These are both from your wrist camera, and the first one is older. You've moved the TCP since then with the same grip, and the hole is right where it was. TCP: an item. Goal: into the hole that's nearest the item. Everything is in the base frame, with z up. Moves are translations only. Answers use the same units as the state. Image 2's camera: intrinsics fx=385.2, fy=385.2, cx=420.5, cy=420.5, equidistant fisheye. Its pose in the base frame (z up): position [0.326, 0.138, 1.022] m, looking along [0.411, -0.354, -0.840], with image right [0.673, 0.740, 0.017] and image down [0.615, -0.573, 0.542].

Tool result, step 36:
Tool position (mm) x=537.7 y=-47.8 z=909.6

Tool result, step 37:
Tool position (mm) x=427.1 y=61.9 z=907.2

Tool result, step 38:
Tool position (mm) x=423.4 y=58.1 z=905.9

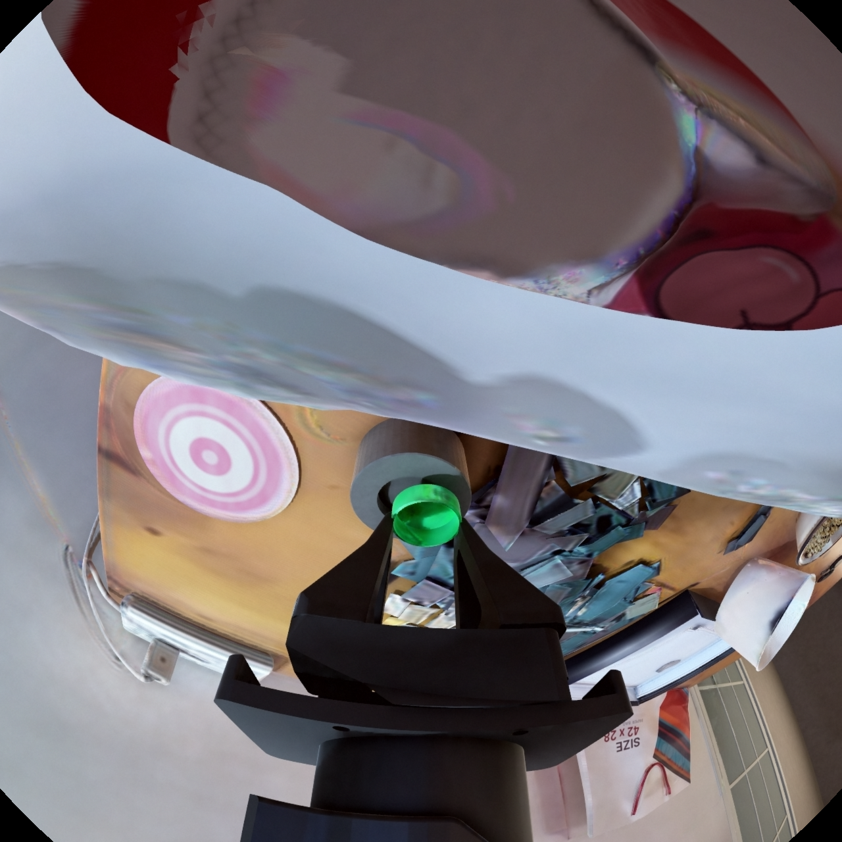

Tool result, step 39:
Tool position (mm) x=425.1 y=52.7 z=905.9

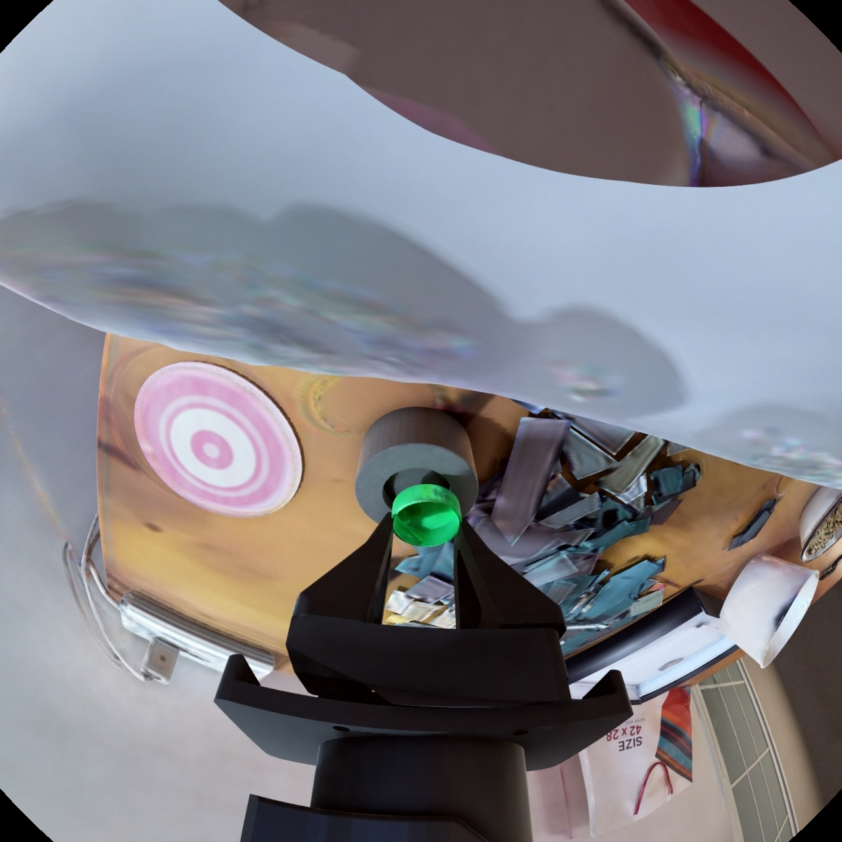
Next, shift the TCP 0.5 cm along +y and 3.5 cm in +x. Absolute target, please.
x=460.1 y=57.7 z=905.9

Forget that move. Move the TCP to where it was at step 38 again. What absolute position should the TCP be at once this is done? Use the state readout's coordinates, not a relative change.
x=423.4 y=58.1 z=905.9
